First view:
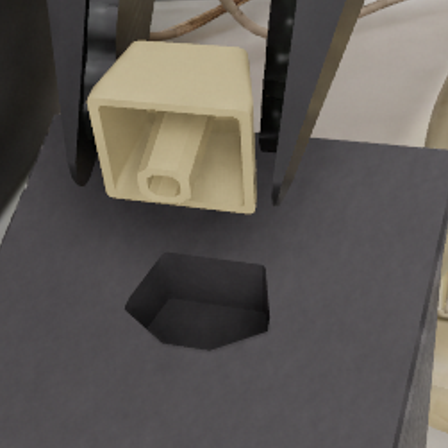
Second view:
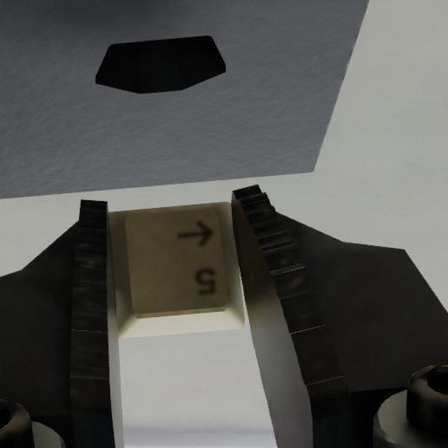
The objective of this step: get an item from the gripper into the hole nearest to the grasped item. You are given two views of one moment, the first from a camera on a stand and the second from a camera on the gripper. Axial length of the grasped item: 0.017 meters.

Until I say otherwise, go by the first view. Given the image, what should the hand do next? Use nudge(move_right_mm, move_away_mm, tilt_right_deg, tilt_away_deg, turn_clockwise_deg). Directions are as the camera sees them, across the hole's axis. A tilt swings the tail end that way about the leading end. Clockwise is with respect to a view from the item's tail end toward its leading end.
nudge(0.6, -0.8, 1, 3, 0)

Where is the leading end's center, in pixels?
[184, 188]

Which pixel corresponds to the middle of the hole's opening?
[200, 301]

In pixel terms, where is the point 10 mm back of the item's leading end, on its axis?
[177, 129]

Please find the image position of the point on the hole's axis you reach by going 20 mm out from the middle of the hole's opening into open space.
[191, 196]

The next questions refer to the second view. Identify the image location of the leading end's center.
[167, 203]

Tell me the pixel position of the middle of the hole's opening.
[160, 67]

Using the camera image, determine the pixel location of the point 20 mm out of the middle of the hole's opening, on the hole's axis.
[173, 200]

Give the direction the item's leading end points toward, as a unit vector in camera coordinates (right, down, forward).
[-0.08, -0.96, 0.27]

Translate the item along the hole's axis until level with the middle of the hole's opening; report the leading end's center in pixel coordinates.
[154, 65]

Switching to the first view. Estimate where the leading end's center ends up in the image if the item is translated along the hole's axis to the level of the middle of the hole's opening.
[194, 297]
